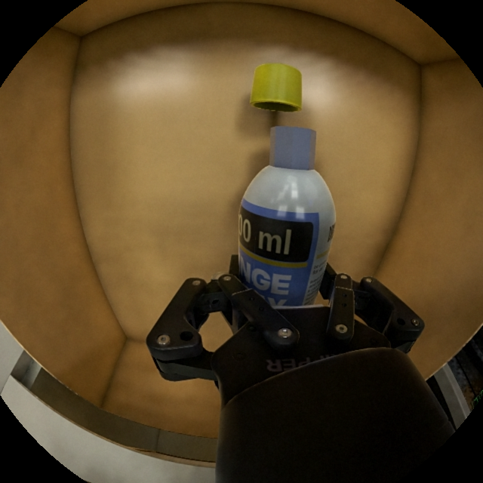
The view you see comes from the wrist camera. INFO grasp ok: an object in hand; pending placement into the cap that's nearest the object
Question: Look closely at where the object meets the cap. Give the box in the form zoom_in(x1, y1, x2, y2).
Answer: zoom_in(220, 70, 420, 270)
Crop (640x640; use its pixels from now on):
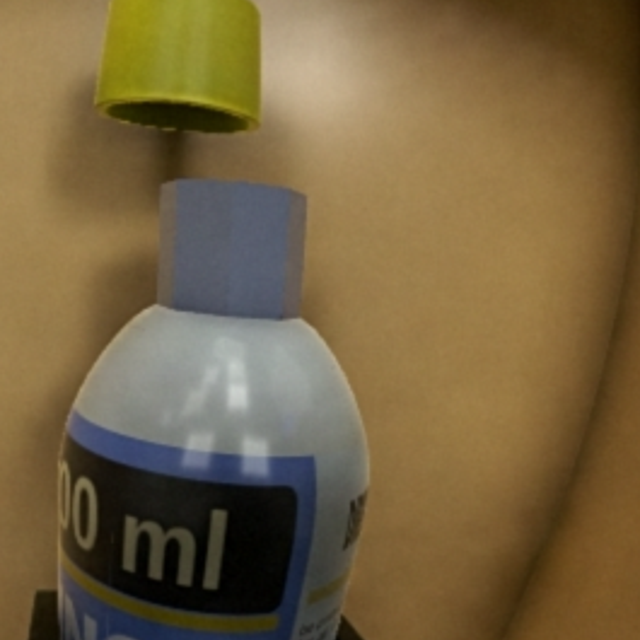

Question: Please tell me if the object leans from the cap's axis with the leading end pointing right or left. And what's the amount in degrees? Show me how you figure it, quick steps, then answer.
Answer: Leading end at (234, 188)
50 mm back along its center line: (218, 432)
If it were straight, that would be at (203, 429)
The difference has a component of 14.7 px right
At about 4.78 px/mm, that's 14.7 / 4.78 = 3.1 mm
Its tail end leans asin(3.1 / 50) = 4° that way, so its leading end points left
Final answer: Left, 4°

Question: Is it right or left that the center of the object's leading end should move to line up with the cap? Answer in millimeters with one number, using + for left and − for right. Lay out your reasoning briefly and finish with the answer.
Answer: Leading end at (234, 188), cap at (177, 117)
Gap along the axis ≈ 14.5 mm
Pushed straight in, it lands at (240, 118)
Its miss has a component of 63.4 px right
Scale that way ≈ 5.12 px/mm
Offset = 63.4 / 5.12 = 12.4 mm
Final answer: 12.4

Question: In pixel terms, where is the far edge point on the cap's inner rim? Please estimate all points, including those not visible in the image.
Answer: (179, 129)
